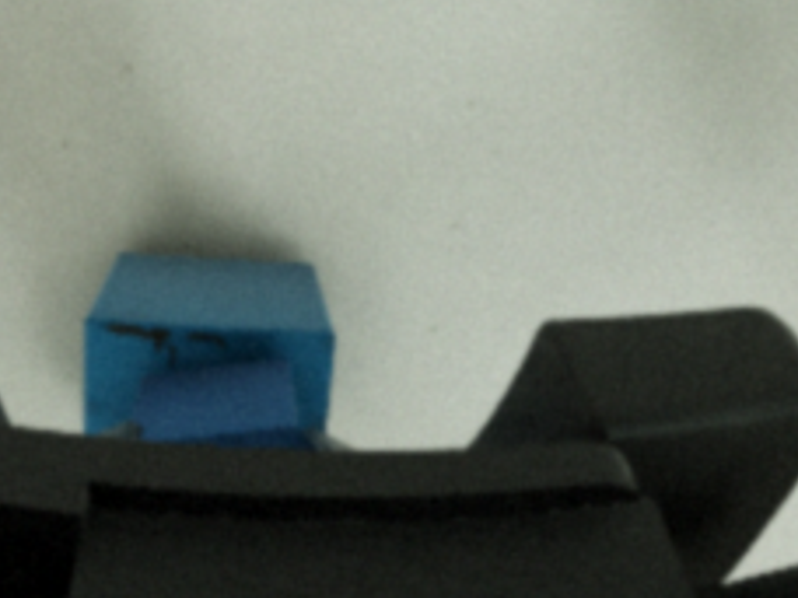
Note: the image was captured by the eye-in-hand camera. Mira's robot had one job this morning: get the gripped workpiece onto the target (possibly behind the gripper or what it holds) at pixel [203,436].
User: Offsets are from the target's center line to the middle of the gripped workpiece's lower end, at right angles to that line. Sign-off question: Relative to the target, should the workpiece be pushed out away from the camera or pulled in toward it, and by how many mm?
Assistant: Out away from the camera, 2.4 mm
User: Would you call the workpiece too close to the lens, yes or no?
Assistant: Yes
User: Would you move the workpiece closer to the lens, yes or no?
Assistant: No
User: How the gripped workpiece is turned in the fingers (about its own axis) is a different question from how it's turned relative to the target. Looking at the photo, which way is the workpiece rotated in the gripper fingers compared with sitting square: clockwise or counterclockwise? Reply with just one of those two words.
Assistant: counterclockwise
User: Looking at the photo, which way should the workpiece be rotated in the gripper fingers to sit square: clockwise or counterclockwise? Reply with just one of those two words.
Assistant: clockwise
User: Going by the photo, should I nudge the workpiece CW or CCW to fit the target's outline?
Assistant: Nudge it 11.4° CW.
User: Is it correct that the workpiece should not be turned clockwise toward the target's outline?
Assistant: No
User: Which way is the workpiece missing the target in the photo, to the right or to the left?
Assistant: It's missing it to the right.
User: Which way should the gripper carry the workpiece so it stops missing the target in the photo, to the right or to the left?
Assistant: It should carry it to the left.
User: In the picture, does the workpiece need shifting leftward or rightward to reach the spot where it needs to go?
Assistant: It needs shifting leftward.
